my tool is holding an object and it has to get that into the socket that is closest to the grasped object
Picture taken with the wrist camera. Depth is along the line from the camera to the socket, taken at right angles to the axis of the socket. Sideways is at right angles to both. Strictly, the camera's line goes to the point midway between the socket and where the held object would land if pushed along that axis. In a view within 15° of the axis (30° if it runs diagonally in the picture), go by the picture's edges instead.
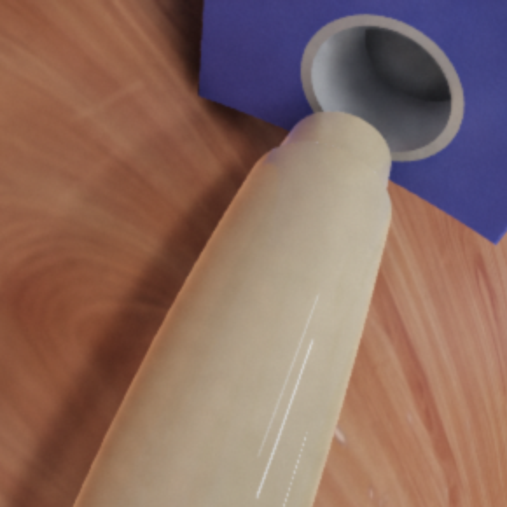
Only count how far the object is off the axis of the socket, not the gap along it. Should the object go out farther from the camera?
No
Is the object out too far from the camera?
Yes
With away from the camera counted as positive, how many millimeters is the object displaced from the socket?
19.4 mm
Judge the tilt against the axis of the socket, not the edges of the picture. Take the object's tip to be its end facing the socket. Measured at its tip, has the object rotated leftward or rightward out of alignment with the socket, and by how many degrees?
Leftward, 10°
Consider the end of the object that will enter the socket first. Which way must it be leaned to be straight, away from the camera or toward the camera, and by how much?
Toward the camera, 7°
